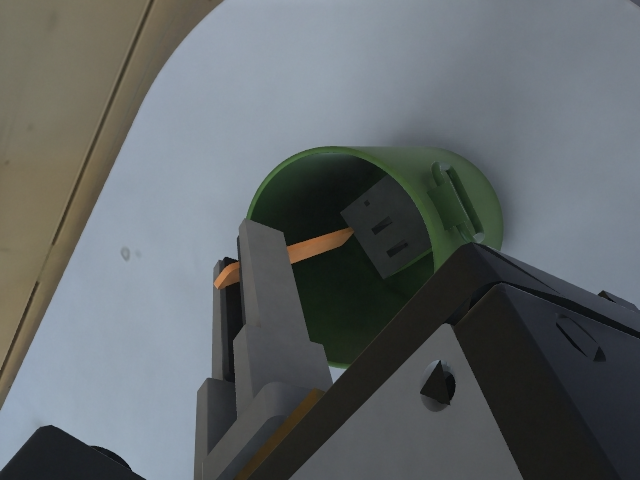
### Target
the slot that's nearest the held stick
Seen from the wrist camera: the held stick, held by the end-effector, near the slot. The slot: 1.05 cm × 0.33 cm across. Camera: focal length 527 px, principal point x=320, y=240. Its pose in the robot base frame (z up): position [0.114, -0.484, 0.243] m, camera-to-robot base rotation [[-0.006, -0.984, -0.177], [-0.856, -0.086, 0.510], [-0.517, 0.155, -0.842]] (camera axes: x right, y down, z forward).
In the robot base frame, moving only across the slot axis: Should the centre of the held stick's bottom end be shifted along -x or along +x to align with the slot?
+x
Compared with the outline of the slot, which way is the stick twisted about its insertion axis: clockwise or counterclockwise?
It's twisted counterclockwise.
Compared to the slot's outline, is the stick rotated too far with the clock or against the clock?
against
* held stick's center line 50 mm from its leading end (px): x=272, y=261
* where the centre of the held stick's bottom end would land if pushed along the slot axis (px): x=374, y=227
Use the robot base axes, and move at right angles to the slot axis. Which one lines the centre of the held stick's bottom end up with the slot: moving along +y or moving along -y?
-y
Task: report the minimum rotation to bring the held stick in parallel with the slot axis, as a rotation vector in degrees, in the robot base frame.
[1, 1, 0]
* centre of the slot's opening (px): x=381, y=225
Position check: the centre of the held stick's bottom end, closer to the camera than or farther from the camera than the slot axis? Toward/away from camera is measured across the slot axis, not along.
farther
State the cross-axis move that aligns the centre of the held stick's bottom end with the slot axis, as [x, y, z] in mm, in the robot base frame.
[1.1, -3.6, 0.0]
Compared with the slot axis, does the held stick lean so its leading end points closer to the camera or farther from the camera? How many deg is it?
closer, 0.8°
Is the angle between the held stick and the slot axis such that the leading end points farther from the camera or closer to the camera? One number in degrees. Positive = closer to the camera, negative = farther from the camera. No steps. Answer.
+0.8
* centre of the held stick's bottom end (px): x=347, y=235
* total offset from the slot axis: 4 mm
